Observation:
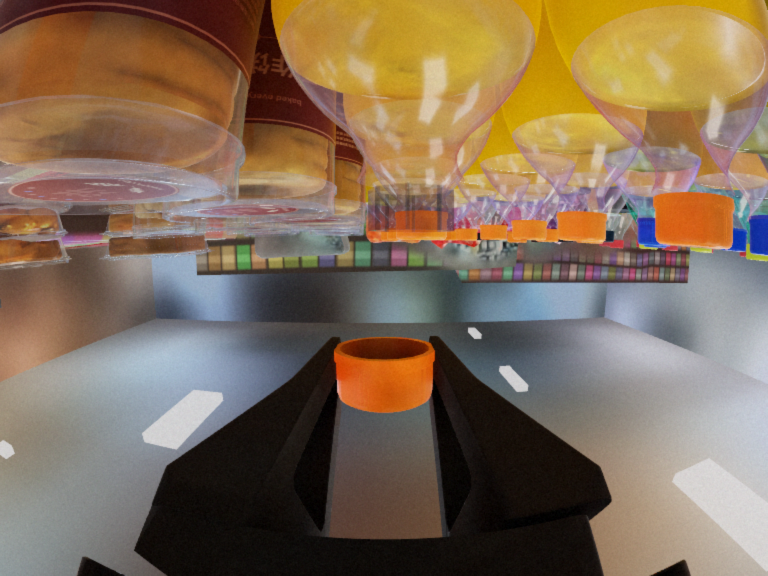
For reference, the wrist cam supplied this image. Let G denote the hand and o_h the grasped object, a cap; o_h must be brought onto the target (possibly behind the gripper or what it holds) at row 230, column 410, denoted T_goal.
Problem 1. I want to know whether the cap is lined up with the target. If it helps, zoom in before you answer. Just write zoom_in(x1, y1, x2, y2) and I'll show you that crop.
zoom_in(300, 170, 550, 420)
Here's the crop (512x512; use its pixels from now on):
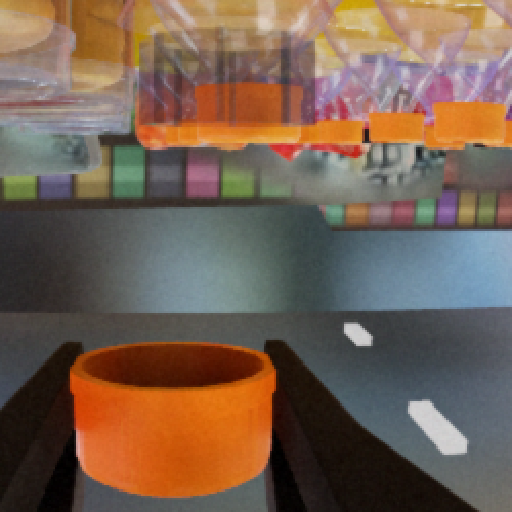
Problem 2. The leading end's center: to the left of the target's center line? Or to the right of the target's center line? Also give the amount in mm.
8.0 mm left
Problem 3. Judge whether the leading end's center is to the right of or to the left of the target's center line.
Left
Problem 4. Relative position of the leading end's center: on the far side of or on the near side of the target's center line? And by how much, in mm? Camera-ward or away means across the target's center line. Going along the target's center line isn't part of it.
Can't tell exactly from this view: somewhere between 6.0 mm to the near side and 19.0 mm to the far side. I'd look again from closer, or from another side.
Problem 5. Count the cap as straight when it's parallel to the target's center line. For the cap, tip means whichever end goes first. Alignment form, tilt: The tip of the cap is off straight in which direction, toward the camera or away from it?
The tip is off straight by 4° away from the camera.
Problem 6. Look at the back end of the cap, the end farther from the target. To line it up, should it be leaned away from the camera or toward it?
Away
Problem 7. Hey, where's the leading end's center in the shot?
(172, 363)
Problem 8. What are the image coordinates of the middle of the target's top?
(227, 124)
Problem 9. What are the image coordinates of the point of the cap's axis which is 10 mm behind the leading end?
(173, 425)
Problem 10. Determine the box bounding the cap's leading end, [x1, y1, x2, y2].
[68, 341, 277, 392]
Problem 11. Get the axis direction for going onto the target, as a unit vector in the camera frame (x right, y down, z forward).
[0.00, -0.99, -0.13]
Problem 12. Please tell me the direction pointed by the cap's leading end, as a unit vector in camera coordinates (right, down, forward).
[-0.01, -1.00, -0.07]
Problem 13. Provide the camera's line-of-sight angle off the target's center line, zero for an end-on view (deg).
88
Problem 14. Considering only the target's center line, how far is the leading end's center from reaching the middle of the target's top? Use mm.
35.8 mm
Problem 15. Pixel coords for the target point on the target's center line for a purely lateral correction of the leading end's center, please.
(225, 358)
